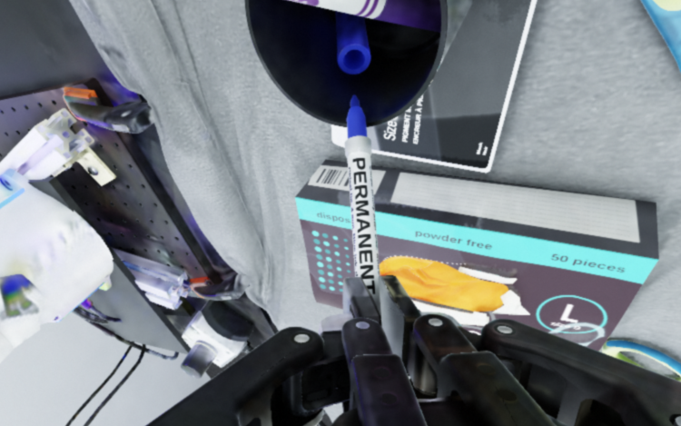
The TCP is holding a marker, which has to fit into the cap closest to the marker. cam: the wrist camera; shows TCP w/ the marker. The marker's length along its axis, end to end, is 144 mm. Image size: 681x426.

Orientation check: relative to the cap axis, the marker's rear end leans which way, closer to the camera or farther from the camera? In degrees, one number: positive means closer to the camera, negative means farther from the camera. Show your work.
Leading end at (354, 95)
50 mm back along its center line: (362, 201)
If it were straight, that would be at (362, 179)
The difference has a component of 26.5 px farther from the camera
At about 1.67 px/mm, that's 26.5 / 1.67 = 15.9 mm
Its rear end leans asin(15.9 / 50) = 19° that way, so its leading end points closer to the camera
=> -19

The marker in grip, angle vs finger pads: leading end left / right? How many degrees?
0 deg
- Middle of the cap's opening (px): (354, 59)
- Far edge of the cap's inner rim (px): (355, 69)
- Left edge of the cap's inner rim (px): (344, 61)
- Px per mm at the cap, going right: 2.1
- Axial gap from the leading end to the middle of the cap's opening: 26.2 mm
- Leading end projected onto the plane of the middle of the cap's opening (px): (350, 60)
